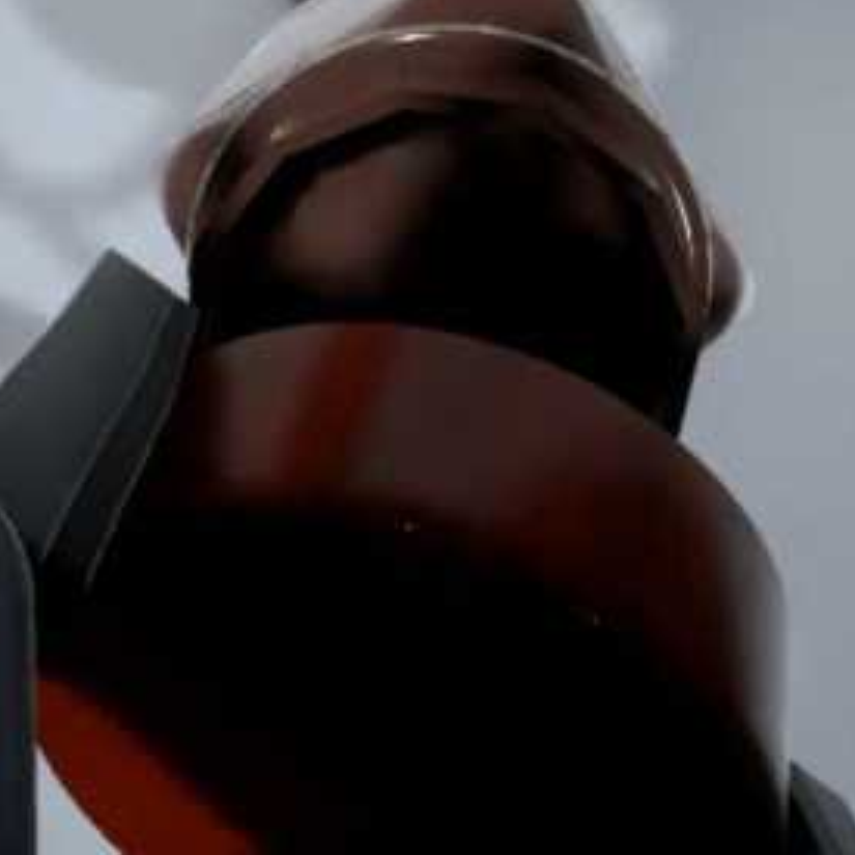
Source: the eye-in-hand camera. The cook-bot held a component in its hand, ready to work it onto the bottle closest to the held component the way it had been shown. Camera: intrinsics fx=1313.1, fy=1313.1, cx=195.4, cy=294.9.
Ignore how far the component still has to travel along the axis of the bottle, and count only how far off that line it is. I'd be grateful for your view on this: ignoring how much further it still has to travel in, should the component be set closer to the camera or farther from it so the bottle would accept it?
closer
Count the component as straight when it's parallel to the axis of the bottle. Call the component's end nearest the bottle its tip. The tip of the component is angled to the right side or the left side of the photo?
It is angled to the right side.
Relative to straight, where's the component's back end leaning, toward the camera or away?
It's leaning away from the camera.
